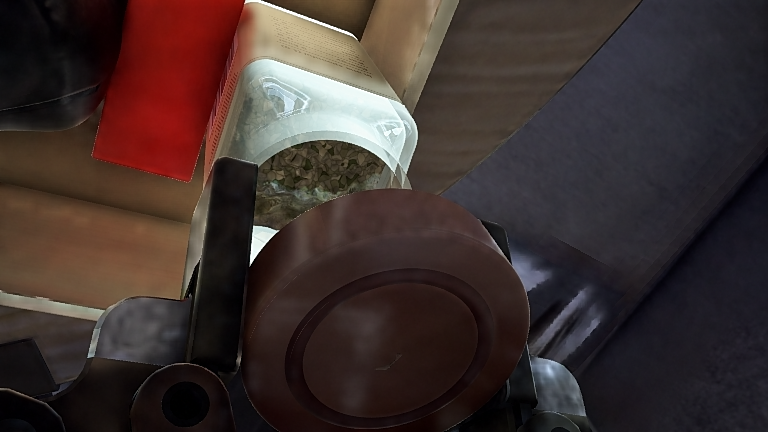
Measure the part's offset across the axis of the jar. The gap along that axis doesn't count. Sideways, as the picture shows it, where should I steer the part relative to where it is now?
Further left

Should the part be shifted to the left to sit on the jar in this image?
Yes

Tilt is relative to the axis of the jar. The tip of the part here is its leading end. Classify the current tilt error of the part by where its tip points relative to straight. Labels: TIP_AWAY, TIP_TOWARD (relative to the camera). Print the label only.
TIP_TOWARD
